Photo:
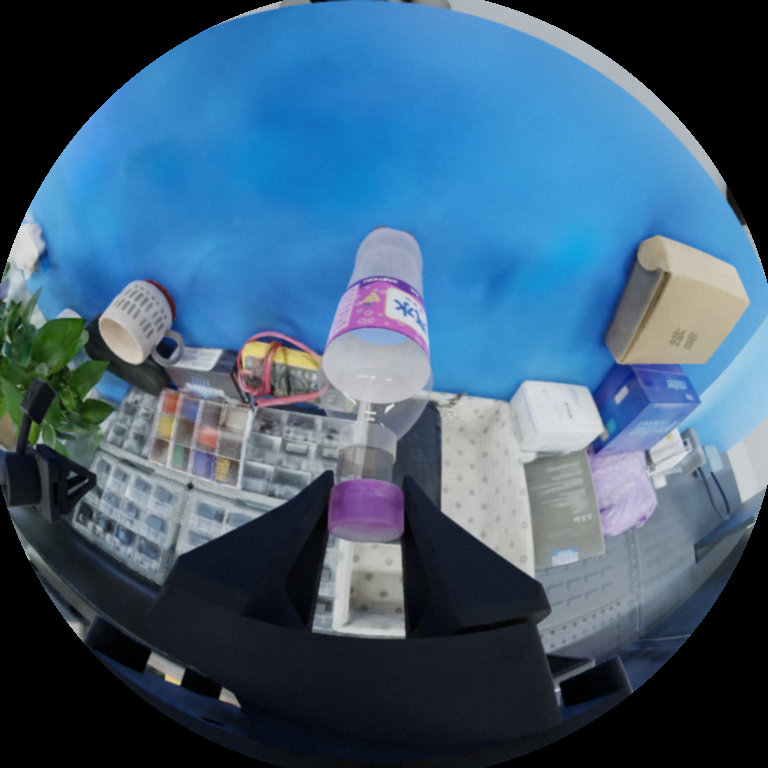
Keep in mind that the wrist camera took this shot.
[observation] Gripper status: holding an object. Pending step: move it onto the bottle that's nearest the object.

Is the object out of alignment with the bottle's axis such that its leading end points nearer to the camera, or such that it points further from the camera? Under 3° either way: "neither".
further
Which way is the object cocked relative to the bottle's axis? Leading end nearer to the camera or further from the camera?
further
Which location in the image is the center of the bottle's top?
(363, 483)
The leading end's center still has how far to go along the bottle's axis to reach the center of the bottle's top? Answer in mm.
5 mm
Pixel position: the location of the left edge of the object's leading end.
(330, 492)
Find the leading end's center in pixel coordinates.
(366, 495)
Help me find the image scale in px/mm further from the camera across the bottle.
0.7
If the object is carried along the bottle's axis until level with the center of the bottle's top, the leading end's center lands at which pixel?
(367, 484)
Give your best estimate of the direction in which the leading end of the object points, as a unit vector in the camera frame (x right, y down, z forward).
[0.00, -0.66, 0.75]
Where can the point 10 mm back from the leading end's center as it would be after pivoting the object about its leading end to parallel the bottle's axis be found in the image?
(364, 518)
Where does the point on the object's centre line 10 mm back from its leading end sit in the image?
(366, 517)
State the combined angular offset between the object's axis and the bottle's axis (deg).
10°
